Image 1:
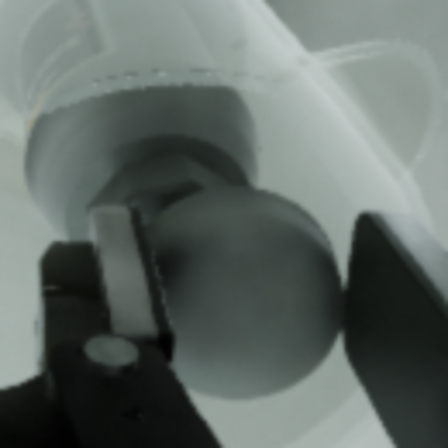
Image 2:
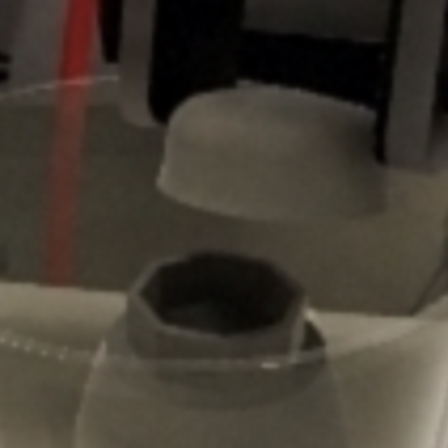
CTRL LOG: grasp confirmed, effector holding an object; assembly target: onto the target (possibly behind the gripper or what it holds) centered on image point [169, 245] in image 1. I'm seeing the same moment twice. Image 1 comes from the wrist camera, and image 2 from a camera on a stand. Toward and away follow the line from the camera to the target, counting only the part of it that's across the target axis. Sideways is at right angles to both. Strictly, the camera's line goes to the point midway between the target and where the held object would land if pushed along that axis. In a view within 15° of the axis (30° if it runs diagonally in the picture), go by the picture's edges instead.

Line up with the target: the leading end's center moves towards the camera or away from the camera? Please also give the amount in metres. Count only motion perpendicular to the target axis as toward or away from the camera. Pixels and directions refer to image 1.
0.002 m away
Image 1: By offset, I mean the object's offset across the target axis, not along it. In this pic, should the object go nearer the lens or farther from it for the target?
Farther
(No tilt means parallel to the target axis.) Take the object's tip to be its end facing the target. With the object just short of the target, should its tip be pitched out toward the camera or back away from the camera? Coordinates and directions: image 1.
Out toward the camera
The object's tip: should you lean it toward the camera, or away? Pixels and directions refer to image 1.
toward
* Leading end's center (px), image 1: (229, 283)
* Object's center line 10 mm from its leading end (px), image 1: (244, 320)
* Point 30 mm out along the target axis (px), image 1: (216, 384)
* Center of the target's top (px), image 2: (217, 293)
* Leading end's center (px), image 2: (275, 188)
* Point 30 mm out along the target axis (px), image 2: (231, 73)
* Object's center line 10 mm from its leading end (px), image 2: (282, 110)
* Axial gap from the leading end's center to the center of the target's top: 0.015 m
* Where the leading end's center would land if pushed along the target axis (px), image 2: (267, 290)
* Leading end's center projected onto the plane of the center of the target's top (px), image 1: (205, 222)
